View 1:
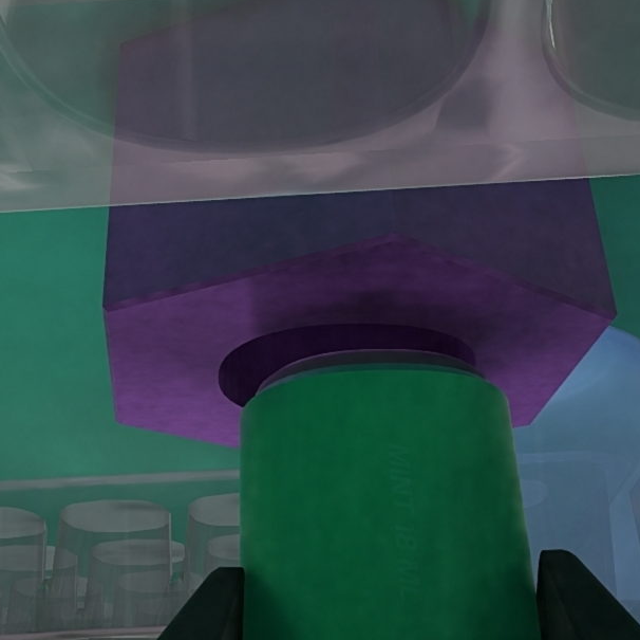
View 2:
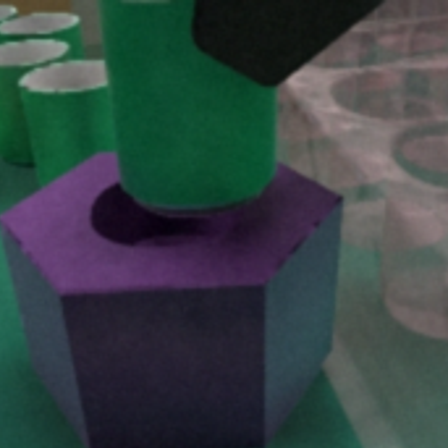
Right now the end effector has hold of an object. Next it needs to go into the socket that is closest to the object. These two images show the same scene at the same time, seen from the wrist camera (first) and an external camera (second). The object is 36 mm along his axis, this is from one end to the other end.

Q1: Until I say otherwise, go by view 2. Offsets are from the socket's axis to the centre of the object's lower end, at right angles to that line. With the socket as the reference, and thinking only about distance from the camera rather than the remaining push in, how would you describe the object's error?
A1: Closer to the camera than the target

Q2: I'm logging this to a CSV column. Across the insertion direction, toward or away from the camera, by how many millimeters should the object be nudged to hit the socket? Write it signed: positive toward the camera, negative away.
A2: -1.9

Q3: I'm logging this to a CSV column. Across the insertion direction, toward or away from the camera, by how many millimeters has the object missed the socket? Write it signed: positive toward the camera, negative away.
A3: 1.9

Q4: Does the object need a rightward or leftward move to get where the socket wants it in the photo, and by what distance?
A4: Leftward, 6.1 mm

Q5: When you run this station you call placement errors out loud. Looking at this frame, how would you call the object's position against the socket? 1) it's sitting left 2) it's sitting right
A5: 2
